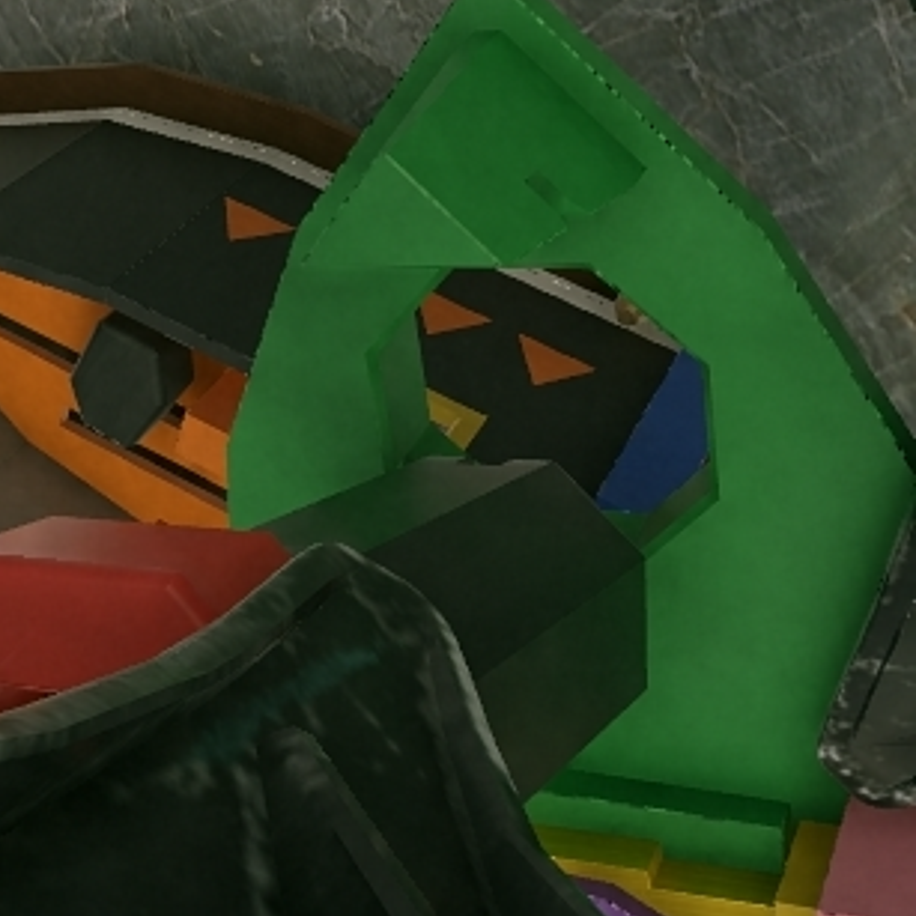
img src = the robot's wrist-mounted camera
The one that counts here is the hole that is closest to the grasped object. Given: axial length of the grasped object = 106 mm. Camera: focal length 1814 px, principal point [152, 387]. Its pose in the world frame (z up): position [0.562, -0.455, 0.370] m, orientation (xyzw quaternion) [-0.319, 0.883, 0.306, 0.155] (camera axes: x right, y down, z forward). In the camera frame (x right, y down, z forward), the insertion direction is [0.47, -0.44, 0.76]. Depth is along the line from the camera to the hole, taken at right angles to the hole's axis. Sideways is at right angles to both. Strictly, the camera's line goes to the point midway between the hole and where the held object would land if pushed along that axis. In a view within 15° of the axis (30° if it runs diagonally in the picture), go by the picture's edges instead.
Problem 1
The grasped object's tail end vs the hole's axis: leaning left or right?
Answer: Left
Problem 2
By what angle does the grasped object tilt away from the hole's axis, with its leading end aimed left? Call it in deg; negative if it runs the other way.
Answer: -11
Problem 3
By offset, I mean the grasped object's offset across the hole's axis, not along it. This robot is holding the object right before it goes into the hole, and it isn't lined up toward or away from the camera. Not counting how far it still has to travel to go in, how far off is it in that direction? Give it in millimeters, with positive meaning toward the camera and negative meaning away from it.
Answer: -19 mm
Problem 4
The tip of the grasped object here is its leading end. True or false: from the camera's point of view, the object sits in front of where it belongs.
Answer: False
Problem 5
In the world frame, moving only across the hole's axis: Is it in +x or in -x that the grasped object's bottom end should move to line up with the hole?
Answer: +x
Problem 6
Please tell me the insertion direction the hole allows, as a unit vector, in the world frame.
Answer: [0.00, 0.00, -1.00]
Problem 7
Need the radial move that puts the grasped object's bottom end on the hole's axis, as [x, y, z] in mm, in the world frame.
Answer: [12.6, -16.8, 0.0]
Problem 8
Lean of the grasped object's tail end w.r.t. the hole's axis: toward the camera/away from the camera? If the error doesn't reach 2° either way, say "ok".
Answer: Toward
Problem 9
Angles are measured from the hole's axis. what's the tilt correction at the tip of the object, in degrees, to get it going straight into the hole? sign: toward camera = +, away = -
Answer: +16°
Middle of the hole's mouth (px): [536, 424]
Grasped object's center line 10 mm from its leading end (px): [476, 620]
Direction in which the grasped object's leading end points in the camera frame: [0.52, -0.13, 0.85]
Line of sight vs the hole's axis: 33°
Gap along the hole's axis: 13 mm
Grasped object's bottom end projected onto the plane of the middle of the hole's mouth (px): [532, 555]
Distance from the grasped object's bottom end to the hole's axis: 21 mm
